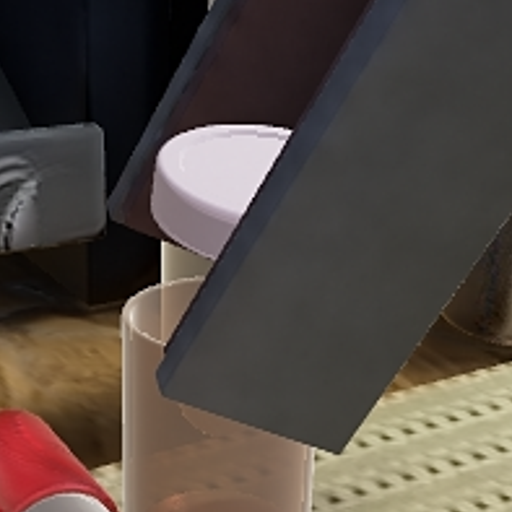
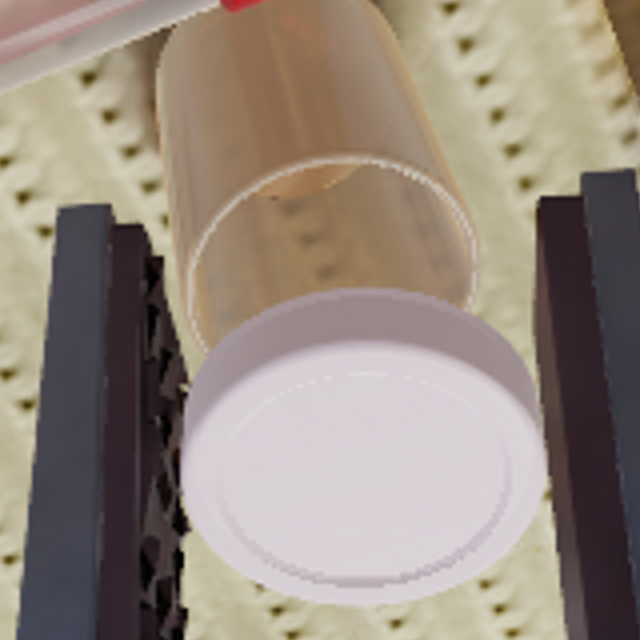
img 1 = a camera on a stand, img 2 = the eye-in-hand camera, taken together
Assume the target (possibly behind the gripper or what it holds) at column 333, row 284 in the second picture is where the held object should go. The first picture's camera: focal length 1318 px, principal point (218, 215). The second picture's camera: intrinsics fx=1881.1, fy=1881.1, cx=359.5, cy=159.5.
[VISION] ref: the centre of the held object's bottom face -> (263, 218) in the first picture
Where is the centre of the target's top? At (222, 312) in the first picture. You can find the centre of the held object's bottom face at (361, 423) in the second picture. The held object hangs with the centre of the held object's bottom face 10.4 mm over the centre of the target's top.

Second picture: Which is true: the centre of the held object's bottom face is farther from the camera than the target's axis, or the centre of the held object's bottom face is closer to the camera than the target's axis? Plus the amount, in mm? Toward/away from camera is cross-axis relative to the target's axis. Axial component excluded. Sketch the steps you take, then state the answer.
The second picture: leading end at (361, 423), target at (333, 284)
The first picture: leading end at (263, 218), target at (222, 312)
Let g be the gap along the axis, d the offset away from the second picture's camera, and s the offset to the right in the second picture
s ≈ -0.7 mm
In the second picture it looks 9.3 mm out along the axis: 0.57 g + 0.82 d = 9.3
In the first picture it looks 9.9 mm out along the axis: 0.92 g + 0.14 d + 0.37 s = 9.9
Solving: g = 10.4 mm, d = 4.1 mm
Final answer: 4.1 mm farther

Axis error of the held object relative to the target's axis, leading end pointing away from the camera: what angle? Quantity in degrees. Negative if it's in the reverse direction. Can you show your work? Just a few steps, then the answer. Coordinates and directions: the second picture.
Leading end at (361, 423)
10 mm back along its center line: (363, 535)
If it were straight, that would be at (389, 524)
The difference has a component of 6.1 px farther from the camera
At about 12.2 px/mm, that's 6.1 / 12.2 = 0.5 mm
Its tail end leans asin(0.5 / 10) = 3° that way, so its leading end points closer to the camera
Final answer: -3

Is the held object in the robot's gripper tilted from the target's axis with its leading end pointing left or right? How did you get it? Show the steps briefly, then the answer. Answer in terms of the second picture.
Leading end at (361, 423)
10 mm back along its center line: (363, 535)
If it were straight, that would be at (389, 524)
The difference has a component of 27.3 px left
At about 16.26 px/mm, that's 27.3 / 16.26 = 1.7 mm
Its tail end leans asin(1.7 / 10) = 10° that way, so its leading end points right
Final answer: Right
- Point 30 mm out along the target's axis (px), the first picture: (228, 32)
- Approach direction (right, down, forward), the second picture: [-0.17, -0.50, 0.85]
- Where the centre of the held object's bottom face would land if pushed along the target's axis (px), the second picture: (337, 332)
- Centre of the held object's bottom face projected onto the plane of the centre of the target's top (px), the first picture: (260, 310)
